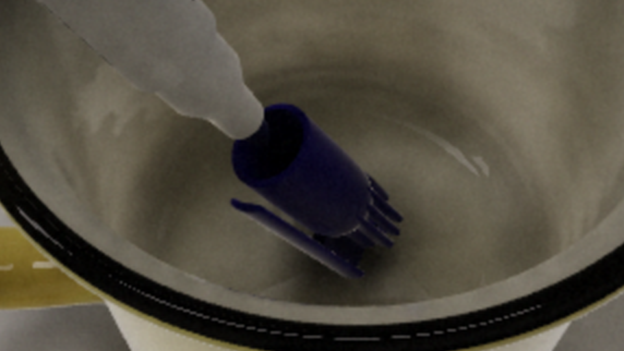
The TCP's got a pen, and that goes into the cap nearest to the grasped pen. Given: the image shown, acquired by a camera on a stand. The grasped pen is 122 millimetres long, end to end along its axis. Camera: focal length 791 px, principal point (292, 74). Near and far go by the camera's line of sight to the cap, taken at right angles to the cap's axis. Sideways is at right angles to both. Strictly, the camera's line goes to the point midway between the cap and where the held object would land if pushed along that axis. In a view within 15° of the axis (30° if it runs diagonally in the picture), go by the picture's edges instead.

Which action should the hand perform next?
Tilt the pen's back end 3.6° down in the image, pivoting on its leading end. Then slide it straight in.
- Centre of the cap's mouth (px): (269, 143)
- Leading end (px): (266, 141)
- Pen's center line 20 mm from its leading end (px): (202, 78)
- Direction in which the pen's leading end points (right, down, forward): [0.45, 0.53, 0.72]
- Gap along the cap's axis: 0.8 mm
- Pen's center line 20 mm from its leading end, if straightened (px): (194, 83)
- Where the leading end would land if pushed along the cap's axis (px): (269, 143)
